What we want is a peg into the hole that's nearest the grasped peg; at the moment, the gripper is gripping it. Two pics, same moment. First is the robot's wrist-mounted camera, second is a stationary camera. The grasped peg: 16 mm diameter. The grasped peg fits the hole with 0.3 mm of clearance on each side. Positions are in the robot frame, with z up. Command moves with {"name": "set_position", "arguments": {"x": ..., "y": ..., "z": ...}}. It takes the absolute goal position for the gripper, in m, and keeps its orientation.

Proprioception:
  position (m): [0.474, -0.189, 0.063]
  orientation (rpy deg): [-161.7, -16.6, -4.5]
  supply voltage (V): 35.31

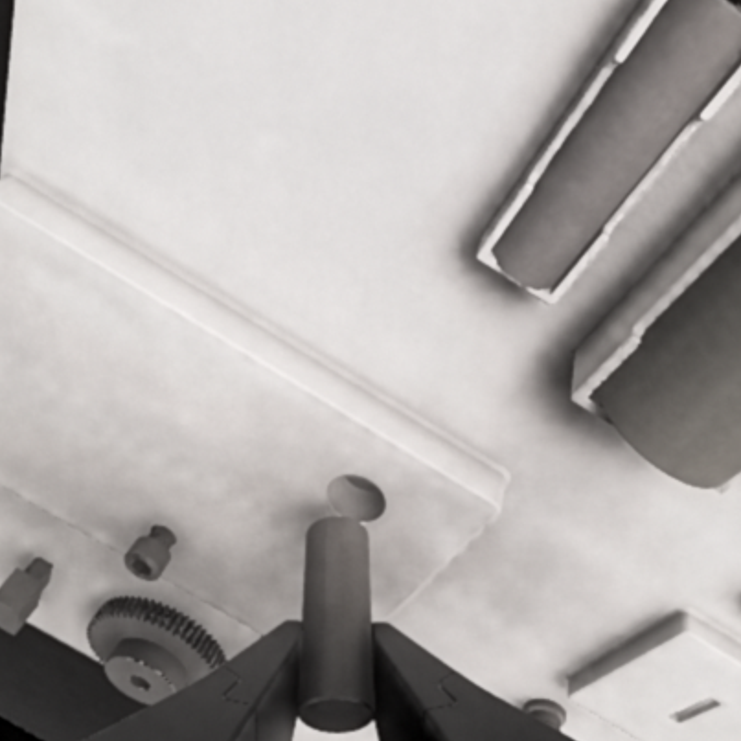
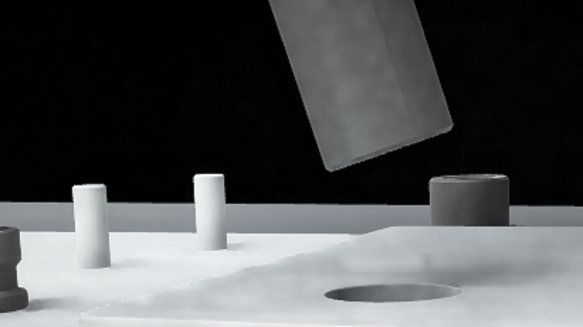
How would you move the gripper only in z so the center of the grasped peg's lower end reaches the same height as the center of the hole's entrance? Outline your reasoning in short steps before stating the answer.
Now at [0.474, -0.189, 0.063]
Move by [0.000, 0.000, -0.017]
x: 0.474 + 0.000 = 0.474
y: -0.189 + 0.000 = -0.189
z: 0.063 - 0.017 = 0.046
Answer: {"name": "set_position", "arguments": {"x": 0.474, "y": -0.189, "z": 0.046}}

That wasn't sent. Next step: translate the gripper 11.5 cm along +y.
{"name": "set_position", "arguments": {"x": 0.474, "y": -0.074, "z": 0.063}}
